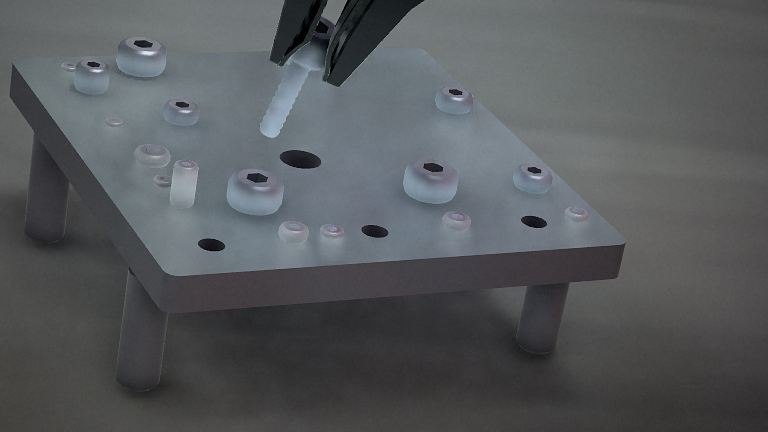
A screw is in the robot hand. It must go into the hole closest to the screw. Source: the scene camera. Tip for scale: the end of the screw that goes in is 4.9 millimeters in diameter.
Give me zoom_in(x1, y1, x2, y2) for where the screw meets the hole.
zoom_in(110, 0, 370, 260)
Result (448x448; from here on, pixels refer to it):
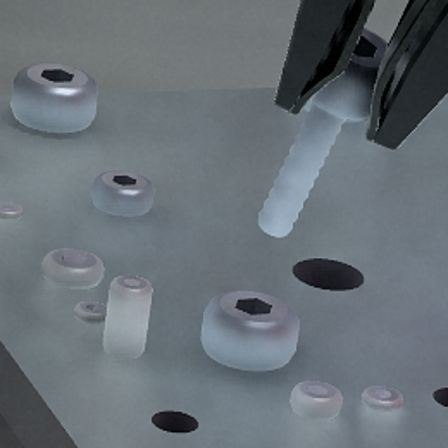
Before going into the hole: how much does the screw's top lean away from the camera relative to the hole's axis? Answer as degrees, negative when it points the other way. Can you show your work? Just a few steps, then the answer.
If it were straight, the screw would be seen about 66° from end-on
It's seen about 56° from end-on
Its top leans 66 - 56 = 10° toward the camera, so its leading end points away from the camera
Answer: -10
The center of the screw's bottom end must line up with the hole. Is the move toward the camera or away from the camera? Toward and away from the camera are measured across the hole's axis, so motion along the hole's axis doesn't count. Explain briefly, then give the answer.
Leading end at (273, 226), hole at (328, 274)
Gap along the axis ≈ 8.9 mm
Pushed straight in, it lands at (264, 286)
Its miss has a component of 20.9 px toward the camera
Scale that way ≈ 3.11 px/mm
Offset = 20.9 / 3.11 = 6.7 mm
Answer: away
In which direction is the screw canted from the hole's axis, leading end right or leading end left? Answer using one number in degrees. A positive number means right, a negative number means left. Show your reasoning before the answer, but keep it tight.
Leading end at (273, 226)
30 mm back along its center line: (356, 54)
If it were straight, that would be at (303, 19)
The difference has a component of 57.4 px right
At about 7.69 px/mm, that's 57.4 / 7.69 = 7.5 mm
Its top leans asin(7.5 / 30) = 14° that way, so its leading end points left
Answer: -14
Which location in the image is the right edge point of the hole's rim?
(364, 280)
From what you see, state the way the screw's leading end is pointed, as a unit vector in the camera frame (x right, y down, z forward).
[-0.39, 0.72, 0.57]
